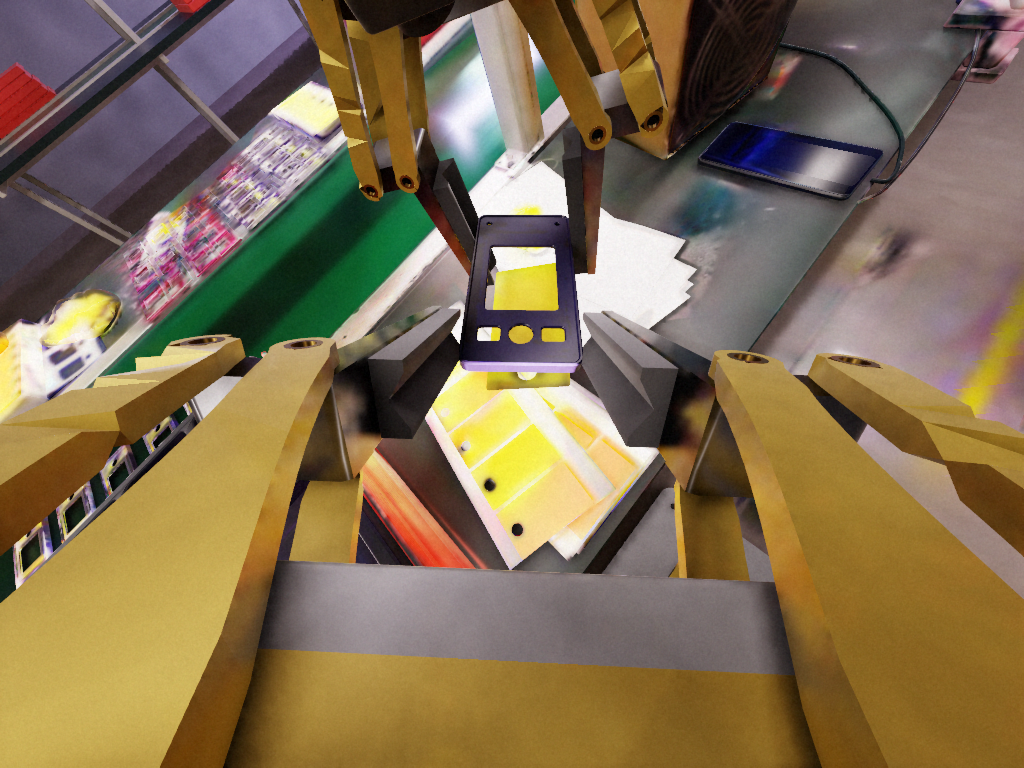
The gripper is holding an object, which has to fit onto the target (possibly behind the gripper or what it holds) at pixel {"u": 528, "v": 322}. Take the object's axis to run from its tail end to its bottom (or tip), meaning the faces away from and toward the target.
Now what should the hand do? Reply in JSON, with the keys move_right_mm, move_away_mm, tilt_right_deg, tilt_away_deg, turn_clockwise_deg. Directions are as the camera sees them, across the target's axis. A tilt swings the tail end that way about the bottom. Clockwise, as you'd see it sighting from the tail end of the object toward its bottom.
{"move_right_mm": -3.3, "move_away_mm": -6.8, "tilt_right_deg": -16, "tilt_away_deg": -3, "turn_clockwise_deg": 3}
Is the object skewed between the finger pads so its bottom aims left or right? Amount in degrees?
right, 1°
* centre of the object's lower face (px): (521, 286)
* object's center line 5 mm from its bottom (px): (522, 278)
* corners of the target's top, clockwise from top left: (496, 271), (568, 260), (570, 386), (484, 390)
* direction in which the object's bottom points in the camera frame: [0.01, 0.49, 0.87]
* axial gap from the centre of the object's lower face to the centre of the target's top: 21.5 mm
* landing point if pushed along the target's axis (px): (530, 310)
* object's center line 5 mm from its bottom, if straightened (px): (519, 280)
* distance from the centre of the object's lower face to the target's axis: 7.6 mm
